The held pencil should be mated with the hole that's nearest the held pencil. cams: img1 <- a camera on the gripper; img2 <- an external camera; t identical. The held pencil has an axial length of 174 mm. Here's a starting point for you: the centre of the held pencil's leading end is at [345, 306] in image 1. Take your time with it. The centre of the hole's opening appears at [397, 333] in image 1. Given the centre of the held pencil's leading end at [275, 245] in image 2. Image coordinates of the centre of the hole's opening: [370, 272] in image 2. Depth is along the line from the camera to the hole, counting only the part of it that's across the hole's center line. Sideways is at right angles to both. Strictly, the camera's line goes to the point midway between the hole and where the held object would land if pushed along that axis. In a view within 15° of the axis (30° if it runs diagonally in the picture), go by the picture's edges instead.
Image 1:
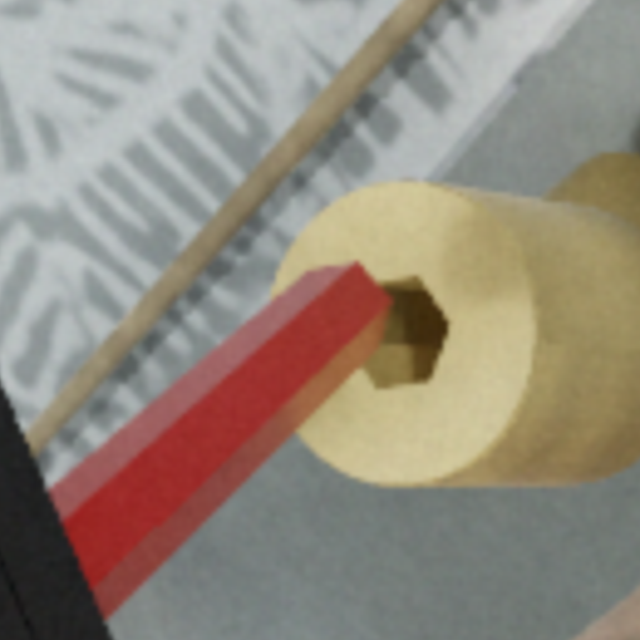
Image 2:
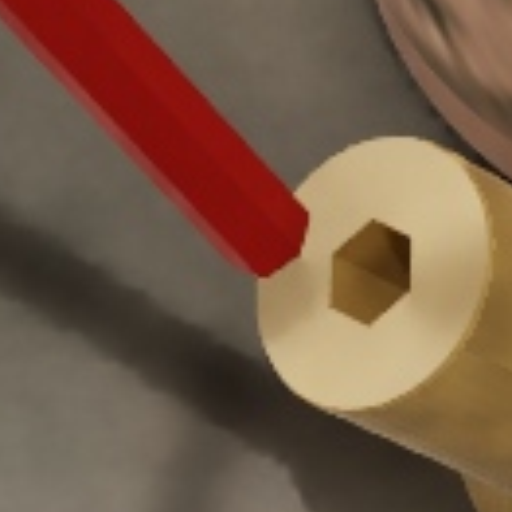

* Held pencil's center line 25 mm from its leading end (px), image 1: [247, 396]
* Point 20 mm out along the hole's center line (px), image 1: [262, 323]
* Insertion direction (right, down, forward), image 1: [0.42, 0.02, 0.91]
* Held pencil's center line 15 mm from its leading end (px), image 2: [163, 123]
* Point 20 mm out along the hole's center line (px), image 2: [215, 195]
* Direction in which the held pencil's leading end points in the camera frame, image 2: [0.49, 0.53, 0.70]
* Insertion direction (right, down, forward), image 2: [0.52, 0.20, 0.83]
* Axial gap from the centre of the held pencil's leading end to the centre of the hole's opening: 10 mm
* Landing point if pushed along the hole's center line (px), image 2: [351, 282]
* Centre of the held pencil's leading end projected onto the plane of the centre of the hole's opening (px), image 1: [410, 312]
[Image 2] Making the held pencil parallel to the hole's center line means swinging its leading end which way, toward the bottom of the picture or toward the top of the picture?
Up
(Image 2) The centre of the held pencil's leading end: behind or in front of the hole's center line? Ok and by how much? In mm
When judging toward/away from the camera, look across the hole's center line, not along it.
1 mm behind
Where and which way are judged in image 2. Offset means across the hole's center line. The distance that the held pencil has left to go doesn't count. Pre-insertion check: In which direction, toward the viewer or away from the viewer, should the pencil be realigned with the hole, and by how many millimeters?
Toward the viewer, 1 mm
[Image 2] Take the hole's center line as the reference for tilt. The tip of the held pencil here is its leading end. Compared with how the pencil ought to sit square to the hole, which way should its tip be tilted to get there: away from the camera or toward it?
Away from the camera
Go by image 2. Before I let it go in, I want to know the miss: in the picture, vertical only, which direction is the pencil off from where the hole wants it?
Down
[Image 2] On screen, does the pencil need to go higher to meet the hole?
Yes
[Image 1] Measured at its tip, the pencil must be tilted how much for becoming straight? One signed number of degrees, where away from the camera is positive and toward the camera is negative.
-14°
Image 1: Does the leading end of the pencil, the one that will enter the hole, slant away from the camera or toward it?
away
